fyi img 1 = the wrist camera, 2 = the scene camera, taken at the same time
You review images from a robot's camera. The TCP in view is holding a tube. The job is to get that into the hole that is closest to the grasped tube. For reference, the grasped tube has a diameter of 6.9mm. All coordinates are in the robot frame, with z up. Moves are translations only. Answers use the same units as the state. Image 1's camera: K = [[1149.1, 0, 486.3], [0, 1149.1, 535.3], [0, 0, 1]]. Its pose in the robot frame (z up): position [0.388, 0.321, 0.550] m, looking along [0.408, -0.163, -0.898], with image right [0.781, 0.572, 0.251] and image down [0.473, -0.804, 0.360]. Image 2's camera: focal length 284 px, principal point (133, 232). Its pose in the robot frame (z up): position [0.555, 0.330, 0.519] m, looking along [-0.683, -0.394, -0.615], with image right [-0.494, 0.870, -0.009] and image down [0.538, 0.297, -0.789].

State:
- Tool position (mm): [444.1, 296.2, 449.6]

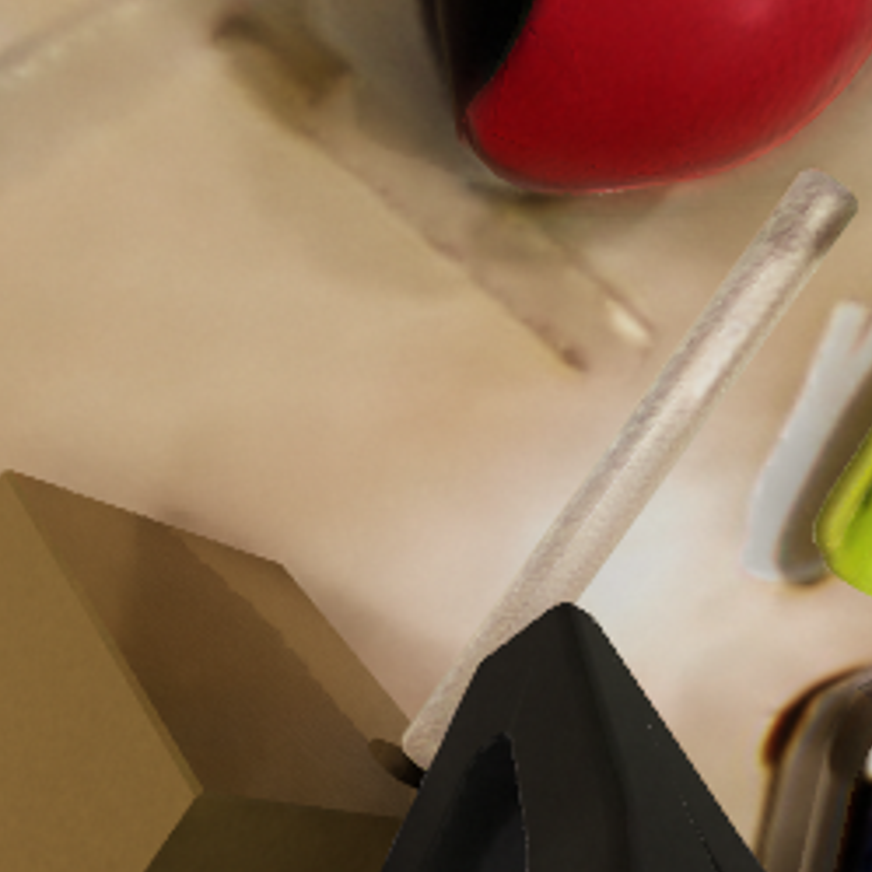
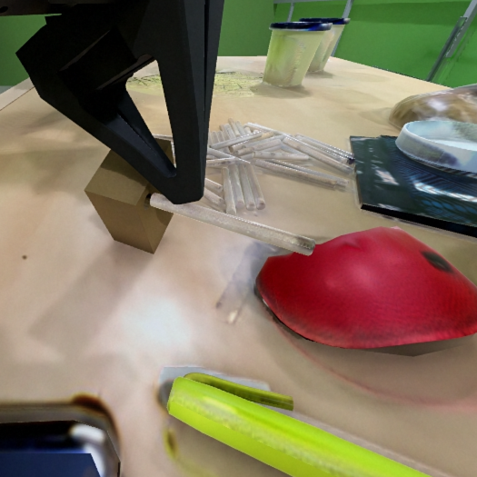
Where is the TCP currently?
[444.1, 296.2, 449.6]
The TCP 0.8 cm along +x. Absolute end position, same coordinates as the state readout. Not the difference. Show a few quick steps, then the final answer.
Now at [444.1, 296.2, 449.6]
Move by [8.0, 0.0, 0.0]
x: 444.1 + 8.0 = 452.1
y: 296.2 + 0.0 = 296.2
z: 449.6 + 0.0 = 449.6
Answer: [452.1, 296.2, 449.6]
